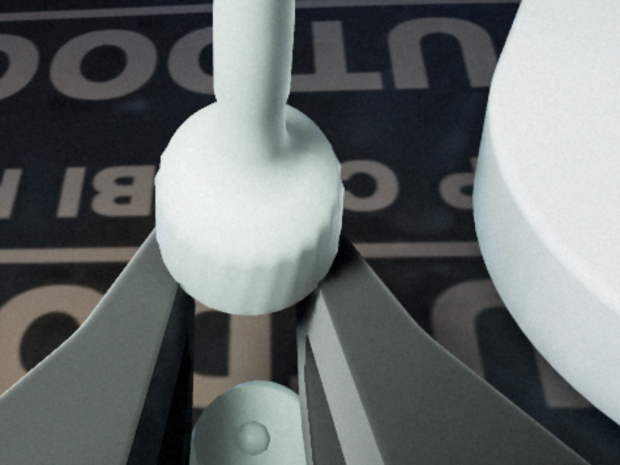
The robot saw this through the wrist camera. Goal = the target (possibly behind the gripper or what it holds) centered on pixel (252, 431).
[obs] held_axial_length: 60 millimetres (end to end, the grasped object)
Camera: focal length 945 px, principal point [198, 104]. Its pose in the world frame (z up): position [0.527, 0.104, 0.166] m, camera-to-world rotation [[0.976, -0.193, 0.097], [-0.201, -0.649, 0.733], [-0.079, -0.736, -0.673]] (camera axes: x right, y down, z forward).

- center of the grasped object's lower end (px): [247, 229]
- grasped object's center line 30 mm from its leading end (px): [252, 56]
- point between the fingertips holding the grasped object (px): [245, 249]
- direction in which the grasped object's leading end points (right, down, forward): [0.03, 0.53, 0.85]
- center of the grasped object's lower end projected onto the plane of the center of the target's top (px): [257, 373]

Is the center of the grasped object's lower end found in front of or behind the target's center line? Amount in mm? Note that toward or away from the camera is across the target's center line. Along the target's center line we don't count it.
behind, 7 mm

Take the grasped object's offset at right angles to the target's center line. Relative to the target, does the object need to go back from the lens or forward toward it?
Forward toward the lens, 7 mm.

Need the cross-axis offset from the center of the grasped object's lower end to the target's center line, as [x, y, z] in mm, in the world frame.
[-2.4, -7.0, 0.0]

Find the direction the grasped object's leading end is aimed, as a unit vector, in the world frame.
[0.01, 0.27, -0.96]

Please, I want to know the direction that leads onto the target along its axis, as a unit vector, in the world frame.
[0.00, 0.00, -1.00]

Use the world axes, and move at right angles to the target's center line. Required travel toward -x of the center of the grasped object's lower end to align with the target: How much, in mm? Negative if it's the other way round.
2

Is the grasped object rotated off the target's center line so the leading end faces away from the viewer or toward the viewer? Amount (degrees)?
away, 15.6°

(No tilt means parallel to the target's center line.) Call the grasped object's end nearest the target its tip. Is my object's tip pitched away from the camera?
Yes.

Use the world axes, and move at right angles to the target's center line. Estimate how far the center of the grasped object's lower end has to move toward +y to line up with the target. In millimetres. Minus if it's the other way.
-7

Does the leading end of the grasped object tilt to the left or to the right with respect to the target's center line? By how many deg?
left, 2.2°
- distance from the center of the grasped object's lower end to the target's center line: 7 mm
